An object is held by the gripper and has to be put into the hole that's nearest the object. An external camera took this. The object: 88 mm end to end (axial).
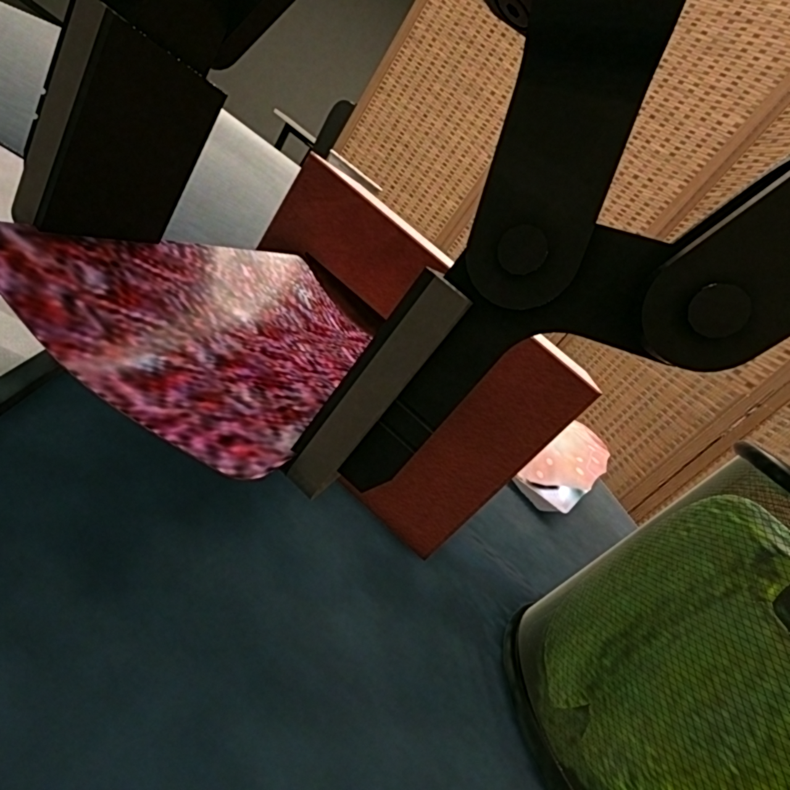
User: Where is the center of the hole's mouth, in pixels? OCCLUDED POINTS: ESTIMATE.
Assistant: (363, 317)

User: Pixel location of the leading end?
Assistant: (358, 318)

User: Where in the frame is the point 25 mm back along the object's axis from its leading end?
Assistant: (320, 324)

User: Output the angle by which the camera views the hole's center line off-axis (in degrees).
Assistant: 22

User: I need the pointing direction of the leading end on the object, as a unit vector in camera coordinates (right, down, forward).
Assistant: [0.32, -0.23, 0.92]

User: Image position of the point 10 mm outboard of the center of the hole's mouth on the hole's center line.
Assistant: (351, 318)

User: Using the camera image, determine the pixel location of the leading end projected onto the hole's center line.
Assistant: (358, 317)

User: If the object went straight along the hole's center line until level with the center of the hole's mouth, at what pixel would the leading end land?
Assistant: (363, 318)

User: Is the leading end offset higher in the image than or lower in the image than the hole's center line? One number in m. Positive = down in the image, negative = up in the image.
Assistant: 0.0002

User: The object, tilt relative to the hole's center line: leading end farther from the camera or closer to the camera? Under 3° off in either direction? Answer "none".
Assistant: none

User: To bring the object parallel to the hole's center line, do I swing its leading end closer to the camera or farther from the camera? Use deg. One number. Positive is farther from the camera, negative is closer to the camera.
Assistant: 1

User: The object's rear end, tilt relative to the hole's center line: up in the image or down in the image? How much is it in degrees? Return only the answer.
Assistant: 1° down
